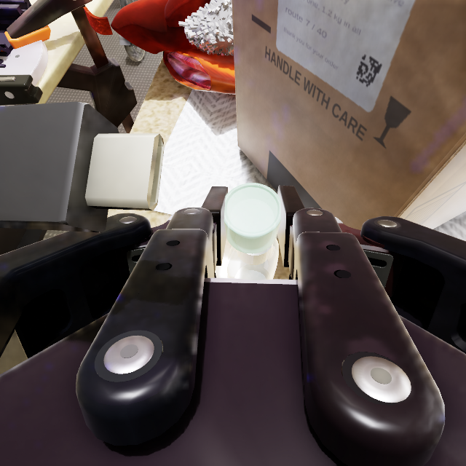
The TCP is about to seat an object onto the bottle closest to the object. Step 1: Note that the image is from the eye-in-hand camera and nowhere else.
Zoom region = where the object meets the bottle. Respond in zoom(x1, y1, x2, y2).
zoom(200, 170, 300, 270)
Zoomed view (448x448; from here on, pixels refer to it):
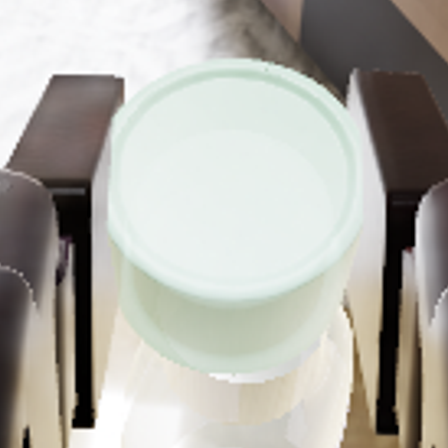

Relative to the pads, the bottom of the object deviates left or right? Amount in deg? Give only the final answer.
0°

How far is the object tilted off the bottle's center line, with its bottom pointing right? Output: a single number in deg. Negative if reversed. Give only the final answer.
0

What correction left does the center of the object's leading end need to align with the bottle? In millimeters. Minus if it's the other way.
-2
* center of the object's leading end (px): (228, 266)
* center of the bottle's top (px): (244, 303)
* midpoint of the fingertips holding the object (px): (232, 175)
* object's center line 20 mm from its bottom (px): (232, 174)
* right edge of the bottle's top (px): (332, 308)
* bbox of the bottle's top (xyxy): [157, 227, 332, 383]
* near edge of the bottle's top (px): (239, 383)
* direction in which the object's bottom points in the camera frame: [0.04, 0.40, 0.92]
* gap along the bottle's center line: 8 mm
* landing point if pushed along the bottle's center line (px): (226, 300)
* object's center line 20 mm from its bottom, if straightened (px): (233, 163)
